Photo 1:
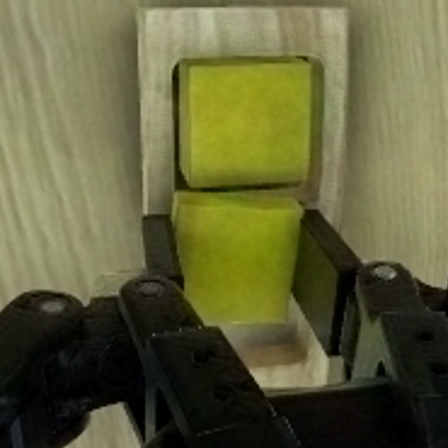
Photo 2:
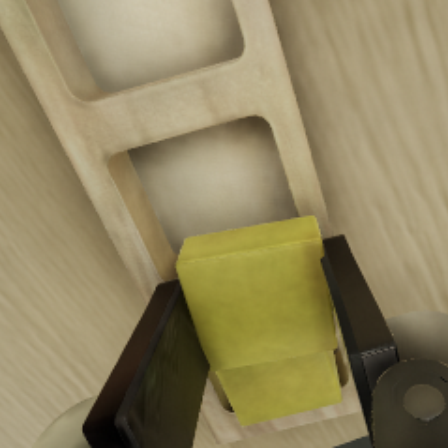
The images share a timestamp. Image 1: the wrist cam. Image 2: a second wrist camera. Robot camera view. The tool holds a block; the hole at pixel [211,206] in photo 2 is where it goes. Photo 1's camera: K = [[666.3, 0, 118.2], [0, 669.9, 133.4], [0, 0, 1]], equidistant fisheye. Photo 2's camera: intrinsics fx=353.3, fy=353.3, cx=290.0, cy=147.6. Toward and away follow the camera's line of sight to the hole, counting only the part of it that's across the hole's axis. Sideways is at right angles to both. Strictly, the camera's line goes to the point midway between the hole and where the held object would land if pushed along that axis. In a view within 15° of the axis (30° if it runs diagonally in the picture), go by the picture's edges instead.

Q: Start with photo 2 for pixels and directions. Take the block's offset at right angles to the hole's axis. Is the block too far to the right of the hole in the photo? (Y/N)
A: Y
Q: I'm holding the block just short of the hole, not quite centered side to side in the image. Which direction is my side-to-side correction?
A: Leftward.
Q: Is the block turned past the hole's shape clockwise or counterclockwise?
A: clockwise
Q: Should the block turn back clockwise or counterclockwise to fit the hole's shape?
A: counterclockwise
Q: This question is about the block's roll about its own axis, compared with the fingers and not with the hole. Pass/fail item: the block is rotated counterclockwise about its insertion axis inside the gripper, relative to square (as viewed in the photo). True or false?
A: False
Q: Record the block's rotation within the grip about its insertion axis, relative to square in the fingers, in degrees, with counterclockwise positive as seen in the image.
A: -5.6°
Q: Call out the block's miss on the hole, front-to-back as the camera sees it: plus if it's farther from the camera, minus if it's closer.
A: +16 mm
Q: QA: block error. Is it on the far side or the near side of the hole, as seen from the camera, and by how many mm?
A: Far side, 16 mm
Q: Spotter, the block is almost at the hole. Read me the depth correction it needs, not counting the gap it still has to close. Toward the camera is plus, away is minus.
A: +16 mm
